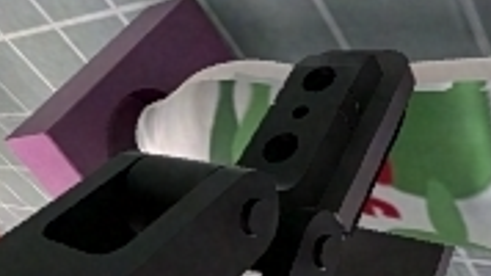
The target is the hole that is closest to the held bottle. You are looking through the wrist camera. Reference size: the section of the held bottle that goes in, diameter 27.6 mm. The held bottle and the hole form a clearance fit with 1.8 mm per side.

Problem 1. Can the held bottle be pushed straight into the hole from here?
Not yet. Tilt the held bottle's rear end 8° toward the top of the picture and 7° to the near side, pivoting on its leading end. Move the held bottle 3 mm toward the bottom of the picture. Then guide it straight in.
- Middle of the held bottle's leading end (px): [156, 131]
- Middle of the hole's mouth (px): [152, 142]
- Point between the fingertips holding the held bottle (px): [386, 150]
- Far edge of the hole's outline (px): [193, 137]
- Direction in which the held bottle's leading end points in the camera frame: [-0.77, -0.02, 0.64]
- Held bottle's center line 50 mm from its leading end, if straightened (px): [292, 114]
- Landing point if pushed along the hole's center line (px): [152, 132]
